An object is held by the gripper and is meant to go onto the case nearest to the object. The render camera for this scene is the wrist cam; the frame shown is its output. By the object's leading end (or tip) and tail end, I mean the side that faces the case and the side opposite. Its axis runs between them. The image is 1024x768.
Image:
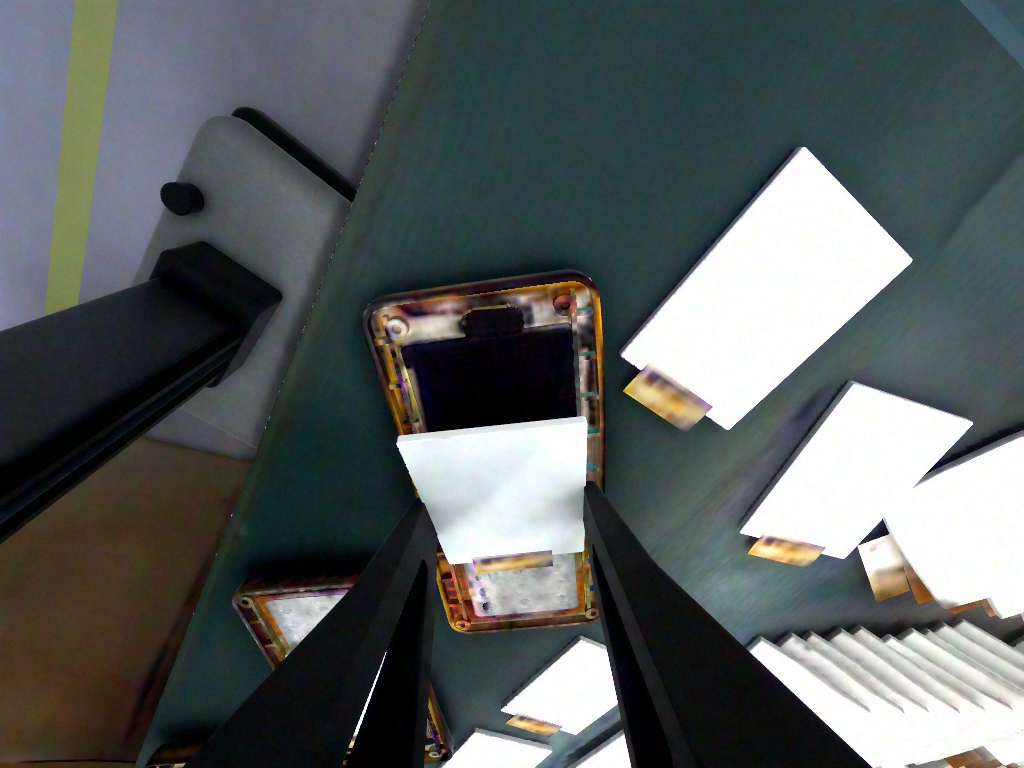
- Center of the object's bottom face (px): [505, 498]
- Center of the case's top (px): [510, 496]
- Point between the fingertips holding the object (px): [506, 502]
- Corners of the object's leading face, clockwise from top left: [396, 434], [585, 414], [582, 544], [449, 557]
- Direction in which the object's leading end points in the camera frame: [-0.05, -0.67, 0.74]
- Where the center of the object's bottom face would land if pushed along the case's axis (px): [505, 477]

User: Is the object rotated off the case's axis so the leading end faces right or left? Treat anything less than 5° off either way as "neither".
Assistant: neither

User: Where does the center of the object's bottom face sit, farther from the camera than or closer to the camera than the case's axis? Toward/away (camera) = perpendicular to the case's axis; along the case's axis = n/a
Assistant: Closer

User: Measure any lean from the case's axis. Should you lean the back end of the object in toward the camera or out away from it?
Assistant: toward

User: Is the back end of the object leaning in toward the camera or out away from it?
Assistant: away

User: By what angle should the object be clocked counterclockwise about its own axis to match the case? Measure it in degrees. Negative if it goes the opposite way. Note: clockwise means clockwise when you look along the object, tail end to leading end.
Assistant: +1

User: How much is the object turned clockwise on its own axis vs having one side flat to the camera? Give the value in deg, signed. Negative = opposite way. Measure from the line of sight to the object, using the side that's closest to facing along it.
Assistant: -5
